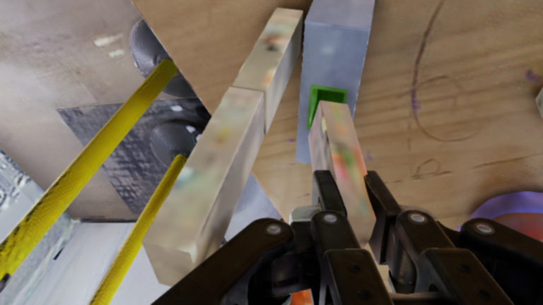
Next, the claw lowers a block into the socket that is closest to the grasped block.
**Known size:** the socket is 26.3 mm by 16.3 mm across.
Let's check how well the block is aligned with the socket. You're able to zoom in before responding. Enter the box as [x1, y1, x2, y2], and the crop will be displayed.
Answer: [230, 30, 410, 210]
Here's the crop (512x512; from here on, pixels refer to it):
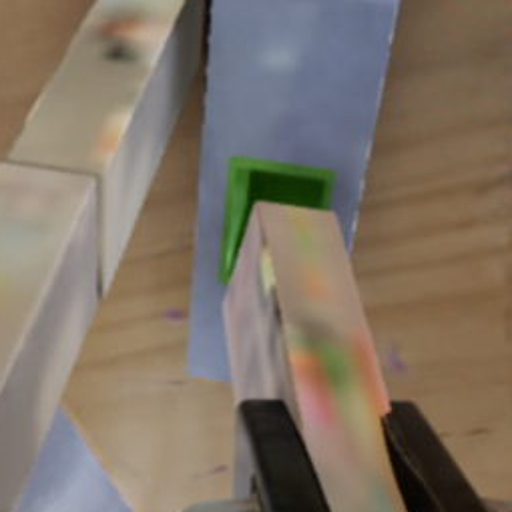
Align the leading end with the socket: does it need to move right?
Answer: no
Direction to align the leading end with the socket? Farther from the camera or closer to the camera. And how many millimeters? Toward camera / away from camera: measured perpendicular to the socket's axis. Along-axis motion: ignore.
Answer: closer, 1 mm
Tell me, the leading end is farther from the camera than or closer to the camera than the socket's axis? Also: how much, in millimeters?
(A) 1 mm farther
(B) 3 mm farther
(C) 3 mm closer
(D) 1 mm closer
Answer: A
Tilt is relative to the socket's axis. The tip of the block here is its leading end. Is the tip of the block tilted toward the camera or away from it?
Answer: away
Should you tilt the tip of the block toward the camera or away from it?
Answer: toward
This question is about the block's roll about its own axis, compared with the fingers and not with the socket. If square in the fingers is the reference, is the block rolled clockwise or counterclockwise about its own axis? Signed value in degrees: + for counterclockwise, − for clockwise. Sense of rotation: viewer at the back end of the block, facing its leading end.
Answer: -8.8
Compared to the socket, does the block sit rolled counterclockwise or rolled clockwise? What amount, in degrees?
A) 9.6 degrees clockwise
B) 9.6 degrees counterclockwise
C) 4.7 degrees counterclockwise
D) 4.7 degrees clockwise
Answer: A
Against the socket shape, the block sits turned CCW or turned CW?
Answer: CW
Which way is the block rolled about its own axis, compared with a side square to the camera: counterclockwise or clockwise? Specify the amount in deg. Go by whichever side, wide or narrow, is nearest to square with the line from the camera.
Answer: clockwise, 23.8 degrees
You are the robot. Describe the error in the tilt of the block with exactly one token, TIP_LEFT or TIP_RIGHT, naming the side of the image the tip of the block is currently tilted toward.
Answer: TIP_LEFT
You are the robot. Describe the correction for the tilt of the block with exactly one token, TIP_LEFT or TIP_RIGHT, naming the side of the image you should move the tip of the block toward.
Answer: TIP_RIGHT
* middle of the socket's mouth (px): (273, 230)
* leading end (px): (276, 260)
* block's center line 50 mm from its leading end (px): (313, 459)
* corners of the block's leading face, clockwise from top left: (255, 198), (336, 210), (297, 316), (221, 306)
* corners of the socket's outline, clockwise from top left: (236, 166), (325, 179), (307, 289), (225, 275)
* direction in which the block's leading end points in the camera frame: [0.00, -0.66, 0.75]
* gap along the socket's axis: 7 mm
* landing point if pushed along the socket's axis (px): (282, 236)
